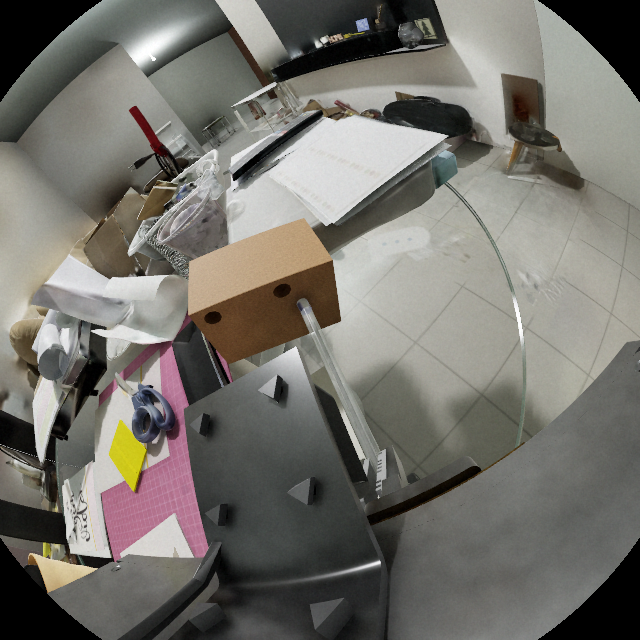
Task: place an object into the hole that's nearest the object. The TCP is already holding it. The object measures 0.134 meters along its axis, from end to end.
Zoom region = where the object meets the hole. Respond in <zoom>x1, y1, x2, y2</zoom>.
<zoom>250, 260, 350, 360</zoom>
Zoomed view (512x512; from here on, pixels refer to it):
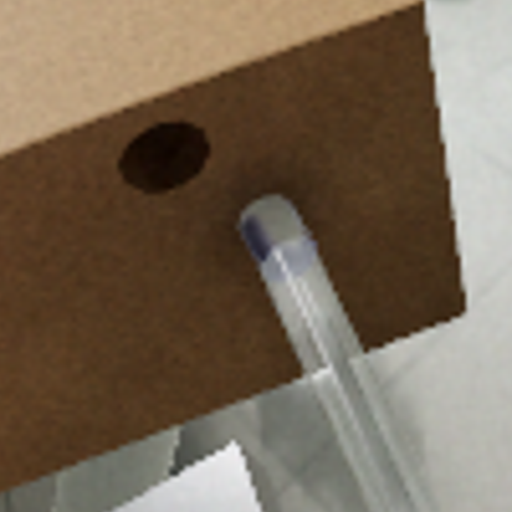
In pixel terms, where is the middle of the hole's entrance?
(164, 157)
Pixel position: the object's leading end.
(264, 216)
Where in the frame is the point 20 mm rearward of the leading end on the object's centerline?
(314, 322)
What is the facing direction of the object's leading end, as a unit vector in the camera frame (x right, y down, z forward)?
[-0.35, -0.71, 0.61]
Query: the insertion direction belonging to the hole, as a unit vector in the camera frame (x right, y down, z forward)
[-0.34, -0.71, 0.61]
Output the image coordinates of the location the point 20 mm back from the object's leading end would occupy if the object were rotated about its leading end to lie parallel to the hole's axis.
(312, 324)
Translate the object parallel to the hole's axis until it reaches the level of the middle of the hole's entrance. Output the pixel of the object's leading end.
(256, 198)
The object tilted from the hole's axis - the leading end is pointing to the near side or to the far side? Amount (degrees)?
0°
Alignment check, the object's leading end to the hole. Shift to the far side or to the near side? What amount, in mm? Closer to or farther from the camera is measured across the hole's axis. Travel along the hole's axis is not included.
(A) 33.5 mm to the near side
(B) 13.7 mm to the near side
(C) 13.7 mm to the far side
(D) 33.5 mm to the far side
B
